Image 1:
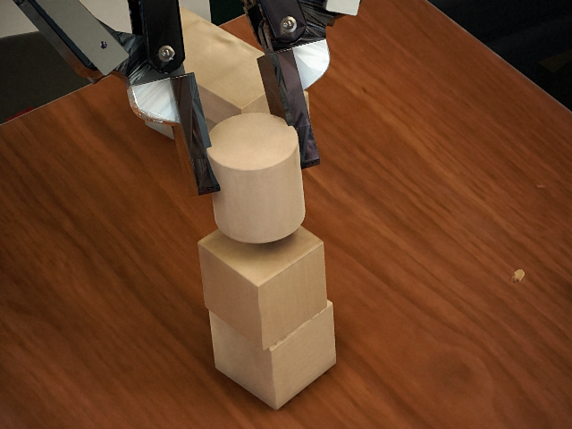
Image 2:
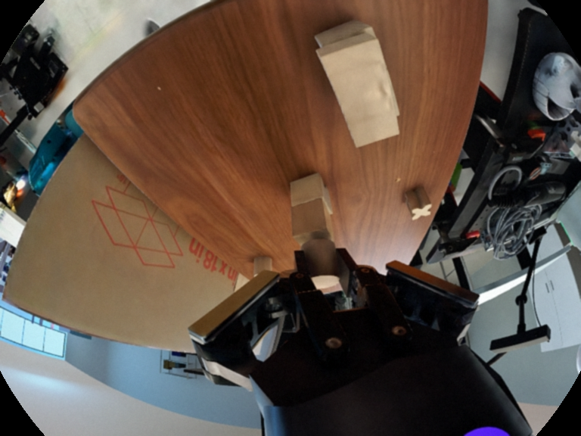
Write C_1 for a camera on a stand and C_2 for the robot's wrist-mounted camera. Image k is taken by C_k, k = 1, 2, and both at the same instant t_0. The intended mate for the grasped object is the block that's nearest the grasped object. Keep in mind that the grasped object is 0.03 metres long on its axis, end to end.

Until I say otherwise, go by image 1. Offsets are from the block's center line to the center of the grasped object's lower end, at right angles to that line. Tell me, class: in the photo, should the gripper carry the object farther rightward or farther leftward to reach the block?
It should carry it farther leftward.
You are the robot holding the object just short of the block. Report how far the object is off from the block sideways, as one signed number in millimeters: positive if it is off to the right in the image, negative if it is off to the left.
+0.6 mm
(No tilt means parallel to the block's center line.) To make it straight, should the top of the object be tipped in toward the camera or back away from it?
It should be tipped 2.7 degrees in toward the camera.
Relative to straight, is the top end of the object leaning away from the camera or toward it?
It leans 2.7 degrees away from the camera.
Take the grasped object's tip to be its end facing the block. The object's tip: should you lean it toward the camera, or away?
away
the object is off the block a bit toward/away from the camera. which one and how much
away, 3.1 mm
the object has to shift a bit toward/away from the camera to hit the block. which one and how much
toward, 3.1 mm
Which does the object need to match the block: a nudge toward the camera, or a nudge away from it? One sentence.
It needs a nudge toward the camera.
